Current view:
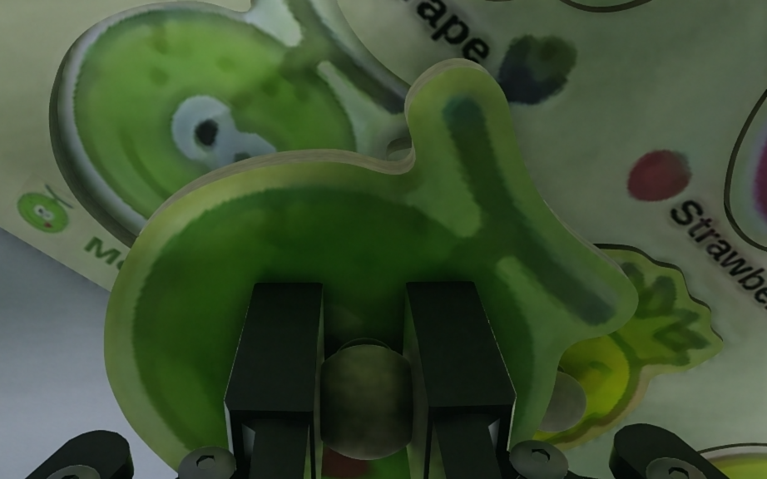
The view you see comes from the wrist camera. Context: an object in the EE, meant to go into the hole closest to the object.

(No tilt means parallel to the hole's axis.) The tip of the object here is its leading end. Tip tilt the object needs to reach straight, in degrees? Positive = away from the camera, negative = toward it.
-13°
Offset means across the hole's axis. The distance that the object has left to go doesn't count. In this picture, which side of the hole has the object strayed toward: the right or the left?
It has strayed toward the right.
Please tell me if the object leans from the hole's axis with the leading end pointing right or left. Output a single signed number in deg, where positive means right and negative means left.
-2
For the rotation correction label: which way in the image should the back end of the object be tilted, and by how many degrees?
Left, 2°
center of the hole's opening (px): [239, 141]
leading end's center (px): [365, 318]
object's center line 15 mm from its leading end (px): [370, 402]
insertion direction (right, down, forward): [0.07, -0.63, 0.77]
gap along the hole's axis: 35.4 mm
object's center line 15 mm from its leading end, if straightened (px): [359, 424]
